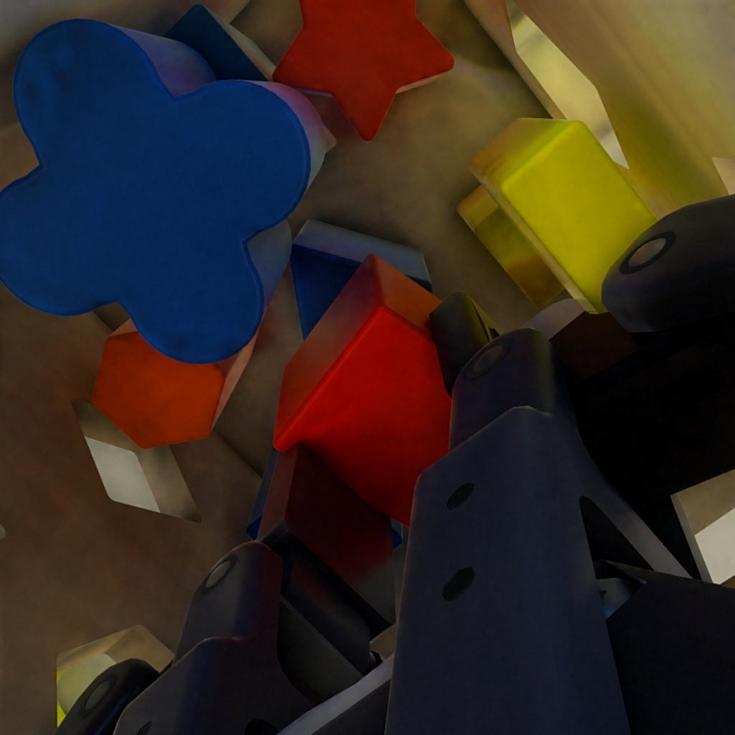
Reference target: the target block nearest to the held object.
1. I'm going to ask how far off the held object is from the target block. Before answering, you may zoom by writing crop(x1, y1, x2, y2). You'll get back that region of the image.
crop(210, 220, 520, 530)
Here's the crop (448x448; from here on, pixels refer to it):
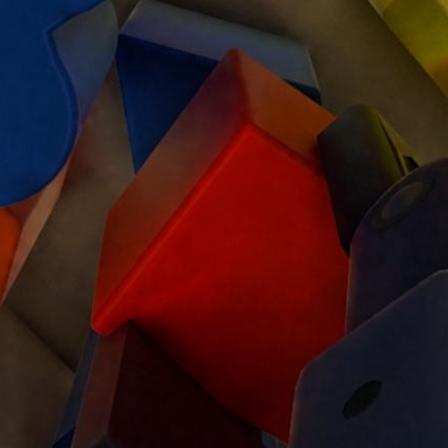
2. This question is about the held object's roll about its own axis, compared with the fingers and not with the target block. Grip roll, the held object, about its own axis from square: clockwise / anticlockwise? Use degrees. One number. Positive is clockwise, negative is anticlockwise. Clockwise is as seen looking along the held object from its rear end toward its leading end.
-13
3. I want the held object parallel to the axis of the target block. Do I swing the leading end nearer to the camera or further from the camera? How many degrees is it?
Further, 2°
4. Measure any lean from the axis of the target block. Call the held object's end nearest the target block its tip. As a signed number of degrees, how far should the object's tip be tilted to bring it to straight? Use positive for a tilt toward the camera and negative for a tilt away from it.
-2°
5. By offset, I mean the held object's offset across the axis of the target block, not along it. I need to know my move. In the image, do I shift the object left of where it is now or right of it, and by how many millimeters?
Left of it, 3.3 mm
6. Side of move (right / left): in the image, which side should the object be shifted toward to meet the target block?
Left
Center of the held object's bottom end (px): (259, 194)
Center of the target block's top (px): (235, 167)
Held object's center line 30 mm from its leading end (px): (261, 285)
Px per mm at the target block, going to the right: 6.9
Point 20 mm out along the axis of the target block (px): (233, 210)
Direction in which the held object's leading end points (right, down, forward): [0.02, -0.34, 0.94]
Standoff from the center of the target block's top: 13.3 mm
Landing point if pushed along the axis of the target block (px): (258, 167)
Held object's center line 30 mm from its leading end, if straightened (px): (262, 278)
